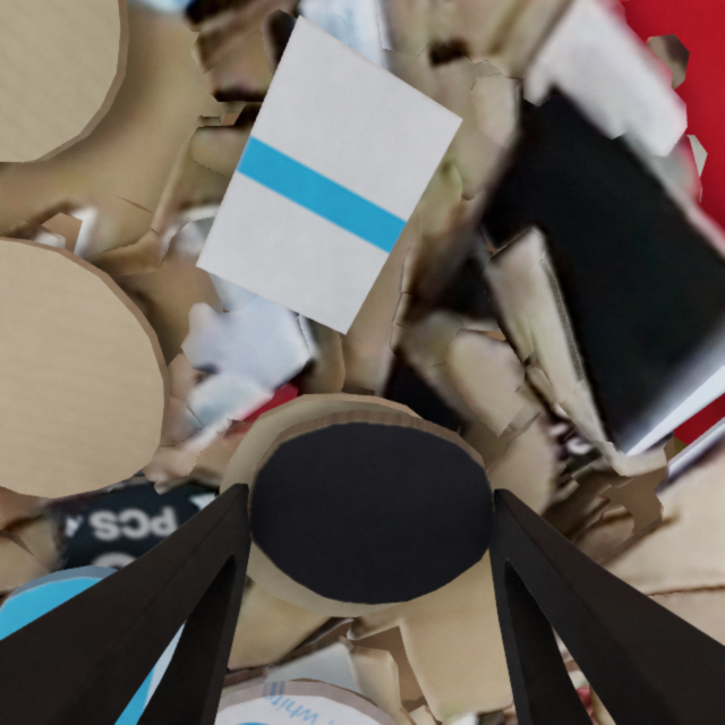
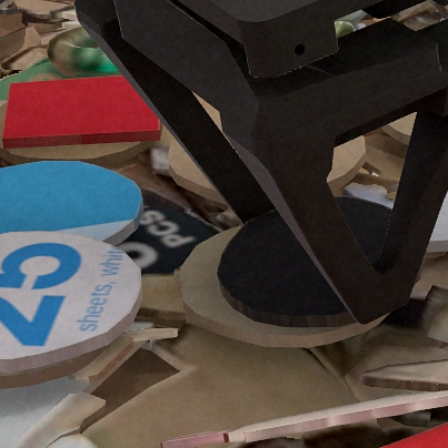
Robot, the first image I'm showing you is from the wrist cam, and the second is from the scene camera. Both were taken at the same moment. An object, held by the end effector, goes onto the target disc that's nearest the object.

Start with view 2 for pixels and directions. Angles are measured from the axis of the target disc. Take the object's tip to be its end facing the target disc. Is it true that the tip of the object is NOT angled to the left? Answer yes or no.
yes
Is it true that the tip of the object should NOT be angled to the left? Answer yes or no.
no
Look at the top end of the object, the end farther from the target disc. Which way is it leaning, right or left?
Left
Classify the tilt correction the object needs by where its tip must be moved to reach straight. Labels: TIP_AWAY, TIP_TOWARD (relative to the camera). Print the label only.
TIP_TOWARD
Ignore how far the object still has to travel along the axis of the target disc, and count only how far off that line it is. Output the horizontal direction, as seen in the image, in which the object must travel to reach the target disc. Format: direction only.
left
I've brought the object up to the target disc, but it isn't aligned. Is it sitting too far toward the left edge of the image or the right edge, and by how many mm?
The right edge, 7.6 mm
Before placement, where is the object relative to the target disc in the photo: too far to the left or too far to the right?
It's too far to the right.
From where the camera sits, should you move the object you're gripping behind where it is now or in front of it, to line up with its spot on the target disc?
Behind
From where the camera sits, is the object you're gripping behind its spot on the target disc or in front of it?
In front
